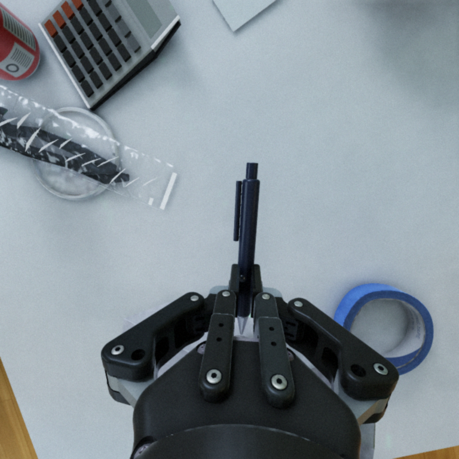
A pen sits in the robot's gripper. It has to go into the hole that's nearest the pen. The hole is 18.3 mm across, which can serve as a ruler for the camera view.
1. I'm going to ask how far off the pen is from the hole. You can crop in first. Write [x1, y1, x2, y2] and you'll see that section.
[200, 280, 300, 380]
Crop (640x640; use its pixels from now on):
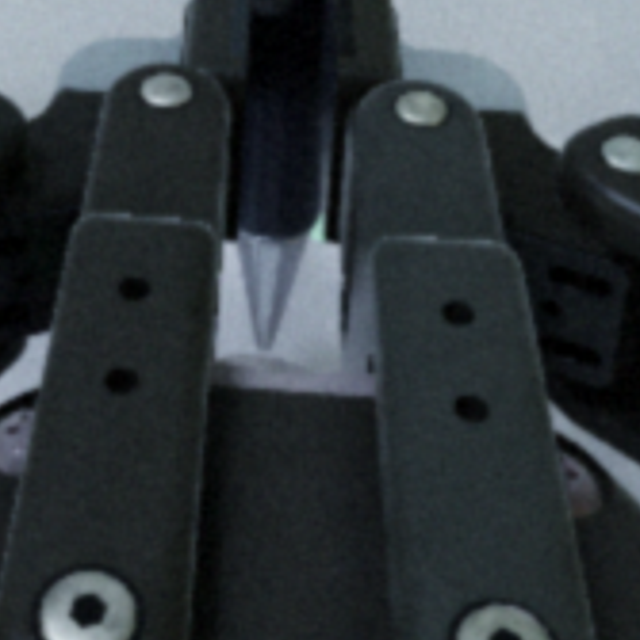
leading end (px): (264, 348)
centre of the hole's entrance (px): (263, 391)
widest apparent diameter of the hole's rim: 143 px
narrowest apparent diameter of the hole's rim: 74 px
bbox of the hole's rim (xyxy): [193, 354, 334, 431]
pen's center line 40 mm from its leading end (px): (281, 70)
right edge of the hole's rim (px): (334, 402)
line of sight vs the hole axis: 61 degrees
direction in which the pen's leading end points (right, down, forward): [-0.04, 0.97, 0.25]
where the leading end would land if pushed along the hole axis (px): (260, 379)

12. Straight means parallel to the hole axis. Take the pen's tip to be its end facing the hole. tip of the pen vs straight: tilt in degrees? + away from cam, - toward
+10°

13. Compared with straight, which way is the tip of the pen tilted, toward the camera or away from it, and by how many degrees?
Away from the camera, 10°

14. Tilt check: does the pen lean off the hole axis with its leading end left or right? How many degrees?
right, 2 degrees

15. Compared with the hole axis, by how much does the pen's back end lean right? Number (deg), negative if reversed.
-2
